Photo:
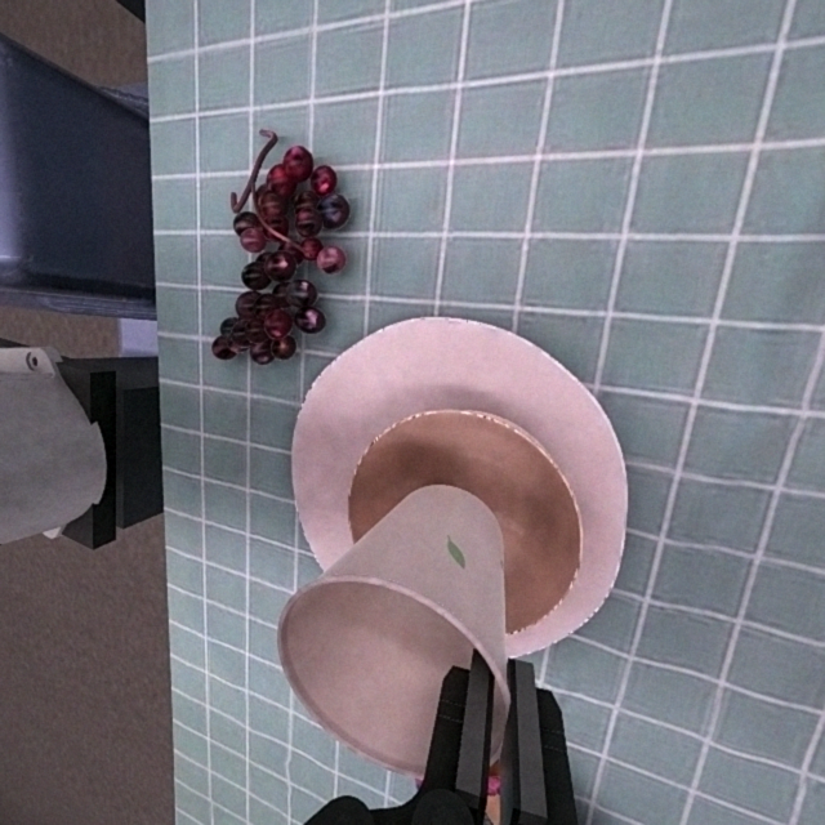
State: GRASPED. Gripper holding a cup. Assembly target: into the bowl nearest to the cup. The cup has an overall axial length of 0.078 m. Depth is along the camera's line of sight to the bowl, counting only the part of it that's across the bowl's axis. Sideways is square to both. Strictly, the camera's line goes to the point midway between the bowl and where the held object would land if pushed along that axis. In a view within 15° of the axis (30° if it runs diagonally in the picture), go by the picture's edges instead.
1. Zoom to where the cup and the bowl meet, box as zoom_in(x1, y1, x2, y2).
zoom_in(210, 310, 650, 750)
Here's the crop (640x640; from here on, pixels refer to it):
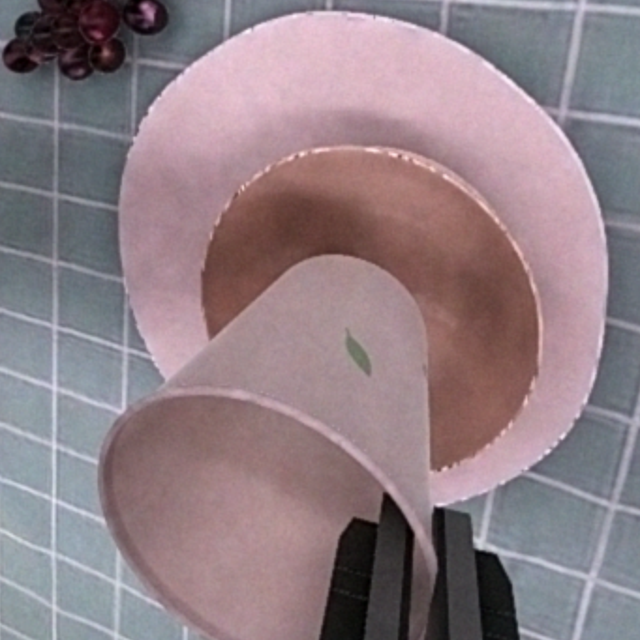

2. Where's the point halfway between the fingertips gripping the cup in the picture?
(418, 568)

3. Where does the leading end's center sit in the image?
(345, 324)

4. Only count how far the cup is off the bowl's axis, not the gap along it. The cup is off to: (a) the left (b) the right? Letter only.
a

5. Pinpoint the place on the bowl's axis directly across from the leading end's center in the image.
(348, 327)

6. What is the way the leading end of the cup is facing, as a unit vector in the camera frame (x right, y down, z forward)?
[0.32, -0.29, 0.90]

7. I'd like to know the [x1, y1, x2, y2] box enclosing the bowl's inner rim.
[202, 150, 538, 474]

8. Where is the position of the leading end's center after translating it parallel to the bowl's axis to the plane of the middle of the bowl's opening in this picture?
(351, 315)

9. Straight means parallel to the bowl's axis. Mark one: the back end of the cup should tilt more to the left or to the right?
left

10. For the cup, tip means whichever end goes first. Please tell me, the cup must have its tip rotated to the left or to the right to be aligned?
To the right.

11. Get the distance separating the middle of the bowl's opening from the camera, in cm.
19.9 cm

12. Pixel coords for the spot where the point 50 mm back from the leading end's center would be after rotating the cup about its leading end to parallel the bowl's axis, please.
(292, 416)

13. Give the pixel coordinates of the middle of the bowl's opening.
(353, 317)

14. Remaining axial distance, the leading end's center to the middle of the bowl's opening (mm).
7.0 mm

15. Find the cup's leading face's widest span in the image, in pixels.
161 px

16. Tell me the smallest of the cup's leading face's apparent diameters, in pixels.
129 px

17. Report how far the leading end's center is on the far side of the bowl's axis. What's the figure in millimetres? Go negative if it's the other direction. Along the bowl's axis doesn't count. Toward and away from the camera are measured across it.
-0.3

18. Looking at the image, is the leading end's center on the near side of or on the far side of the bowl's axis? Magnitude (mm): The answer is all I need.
near side, 0.3 mm

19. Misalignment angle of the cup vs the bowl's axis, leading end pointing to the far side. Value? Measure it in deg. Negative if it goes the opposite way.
-6.4

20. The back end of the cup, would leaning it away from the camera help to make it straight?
No
